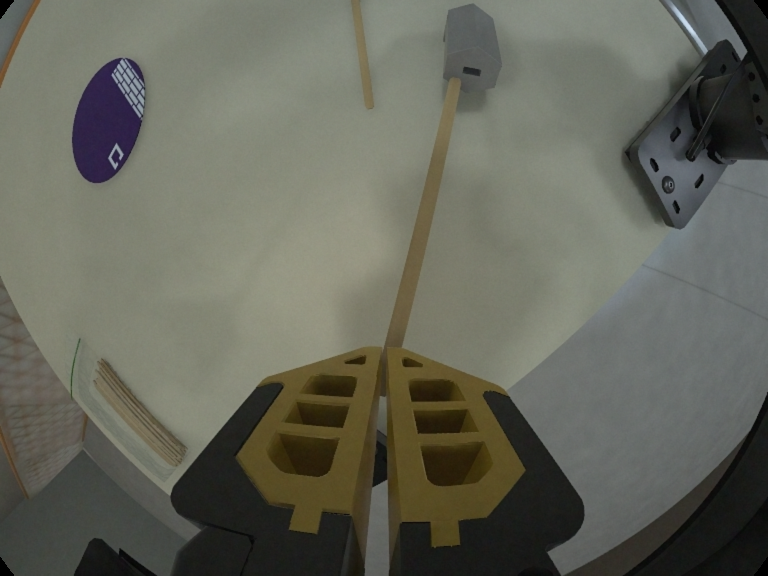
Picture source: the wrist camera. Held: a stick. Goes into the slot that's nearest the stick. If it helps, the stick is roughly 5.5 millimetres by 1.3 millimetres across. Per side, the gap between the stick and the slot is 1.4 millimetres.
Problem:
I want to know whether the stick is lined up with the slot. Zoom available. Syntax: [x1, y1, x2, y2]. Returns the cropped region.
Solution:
[410, 40, 510, 140]
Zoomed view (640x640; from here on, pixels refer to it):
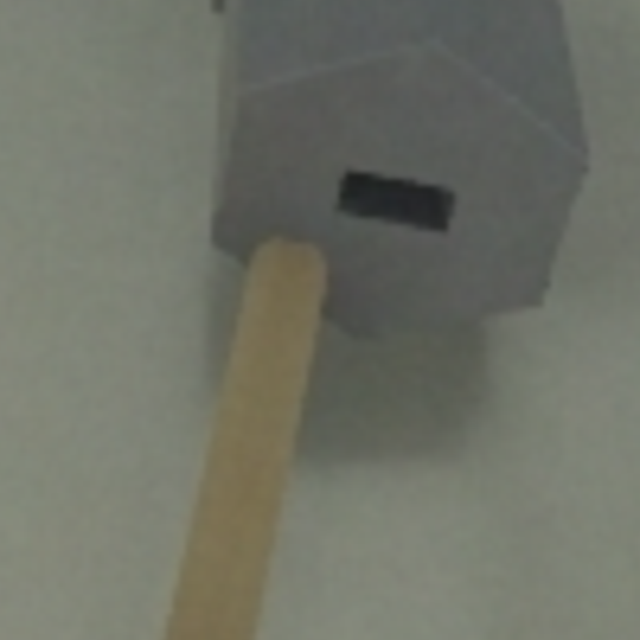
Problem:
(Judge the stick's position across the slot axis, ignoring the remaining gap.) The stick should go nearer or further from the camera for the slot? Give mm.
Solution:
Nearer, 3.4 mm.
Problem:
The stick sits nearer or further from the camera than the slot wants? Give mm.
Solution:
Further, 3.4 mm.
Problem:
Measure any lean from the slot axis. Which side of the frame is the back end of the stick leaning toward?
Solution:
Left
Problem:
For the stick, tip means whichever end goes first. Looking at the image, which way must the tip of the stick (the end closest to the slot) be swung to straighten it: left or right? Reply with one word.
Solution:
left
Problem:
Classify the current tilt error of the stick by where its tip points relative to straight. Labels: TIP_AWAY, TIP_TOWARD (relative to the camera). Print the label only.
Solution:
TIP_TOWARD
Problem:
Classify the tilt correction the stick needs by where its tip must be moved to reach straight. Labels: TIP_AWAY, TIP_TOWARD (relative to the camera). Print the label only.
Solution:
TIP_AWAY
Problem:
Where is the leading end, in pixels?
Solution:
(293, 248)
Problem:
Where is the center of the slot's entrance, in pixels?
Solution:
(396, 201)
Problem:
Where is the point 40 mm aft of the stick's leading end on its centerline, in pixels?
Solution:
(211, 628)
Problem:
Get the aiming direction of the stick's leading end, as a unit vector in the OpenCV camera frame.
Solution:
[0.25, -0.95, 0.21]
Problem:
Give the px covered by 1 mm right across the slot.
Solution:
13.7
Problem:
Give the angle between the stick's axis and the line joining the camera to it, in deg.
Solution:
39 degrees
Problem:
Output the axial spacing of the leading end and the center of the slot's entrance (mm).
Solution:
2.1 mm
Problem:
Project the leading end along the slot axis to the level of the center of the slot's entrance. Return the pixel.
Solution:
(294, 233)
